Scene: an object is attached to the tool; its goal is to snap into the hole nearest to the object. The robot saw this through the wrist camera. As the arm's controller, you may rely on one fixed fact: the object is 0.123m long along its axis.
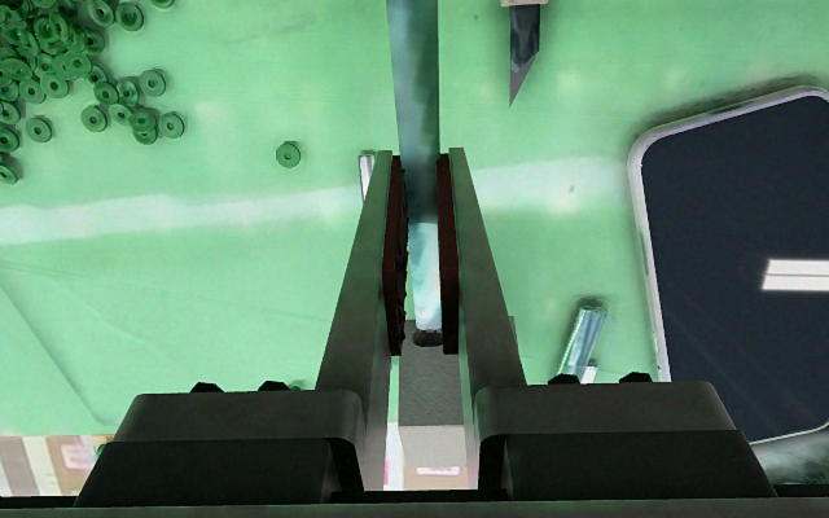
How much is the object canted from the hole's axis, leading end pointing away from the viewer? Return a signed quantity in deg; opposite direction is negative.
0
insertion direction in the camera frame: [0.06, 0.60, 0.80]
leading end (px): x=429, y=325
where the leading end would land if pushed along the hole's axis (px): x=429, y=330
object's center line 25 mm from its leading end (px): x=427, y=283
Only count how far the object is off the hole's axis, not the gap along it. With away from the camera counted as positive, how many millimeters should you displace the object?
-2.7 mm
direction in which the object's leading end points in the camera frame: [0.05, 0.60, 0.80]
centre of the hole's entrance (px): x=429, y=337
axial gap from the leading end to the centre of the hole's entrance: 4.0 mm
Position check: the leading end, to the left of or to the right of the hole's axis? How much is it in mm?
0.4 mm right
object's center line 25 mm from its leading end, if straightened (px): x=426, y=283
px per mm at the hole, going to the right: 2.9
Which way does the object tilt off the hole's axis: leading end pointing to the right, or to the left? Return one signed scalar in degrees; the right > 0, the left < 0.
-1
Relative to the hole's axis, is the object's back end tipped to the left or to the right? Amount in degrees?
1° right
